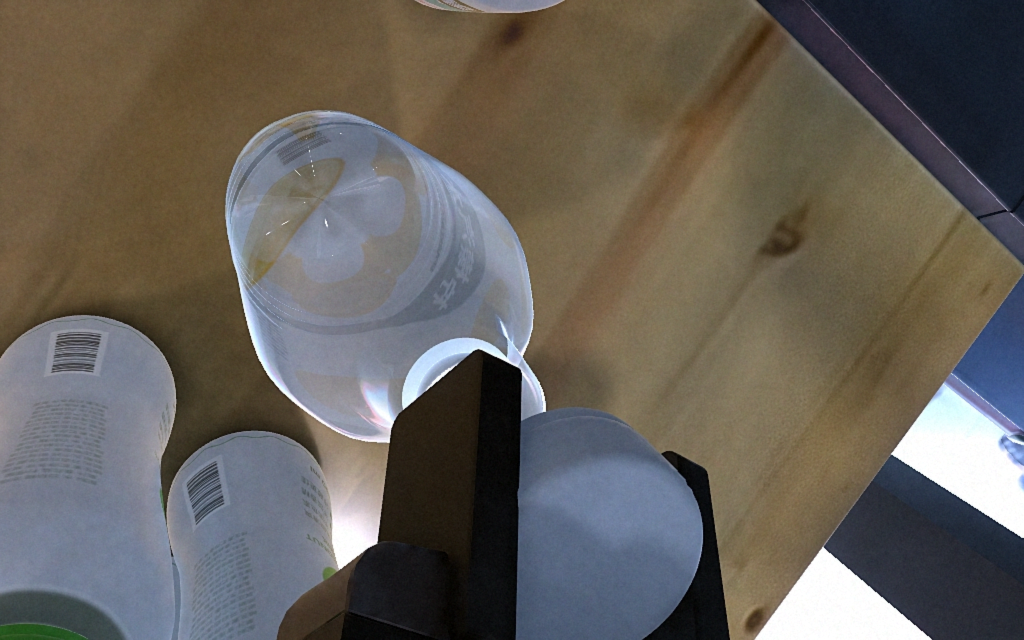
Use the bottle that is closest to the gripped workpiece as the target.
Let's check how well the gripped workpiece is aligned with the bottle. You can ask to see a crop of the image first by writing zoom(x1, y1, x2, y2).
zoom(290, 130, 800, 640)
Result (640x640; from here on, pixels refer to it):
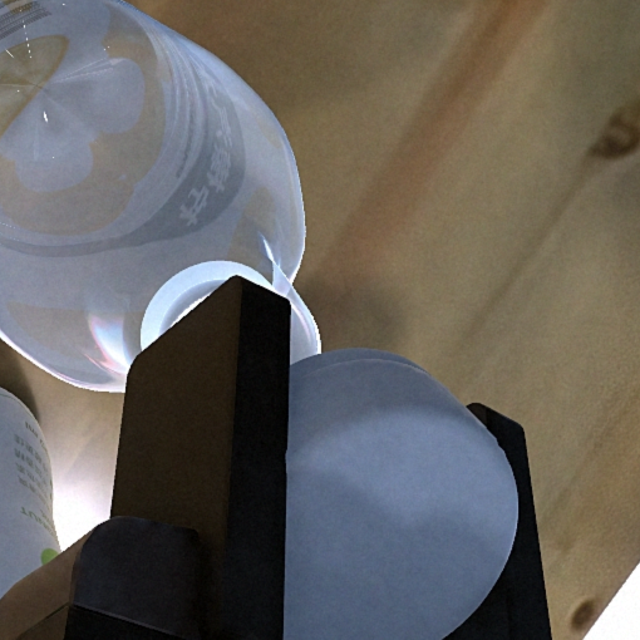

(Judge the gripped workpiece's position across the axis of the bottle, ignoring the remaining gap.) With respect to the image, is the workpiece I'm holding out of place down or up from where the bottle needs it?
up

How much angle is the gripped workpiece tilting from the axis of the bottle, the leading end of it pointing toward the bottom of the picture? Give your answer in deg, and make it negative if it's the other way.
1.0
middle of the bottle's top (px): (237, 363)
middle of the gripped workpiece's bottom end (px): (335, 473)
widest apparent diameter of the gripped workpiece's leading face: 276 px
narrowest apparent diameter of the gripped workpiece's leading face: 225 px
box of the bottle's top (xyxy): [148, 278, 321, 445]
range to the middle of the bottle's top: 16.0 cm
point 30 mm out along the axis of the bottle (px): (314, 470)
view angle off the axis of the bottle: 29.9 degrees
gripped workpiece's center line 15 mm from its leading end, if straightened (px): (392, 549)
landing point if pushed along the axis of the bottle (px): (240, 347)
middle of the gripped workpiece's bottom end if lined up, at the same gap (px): (331, 493)
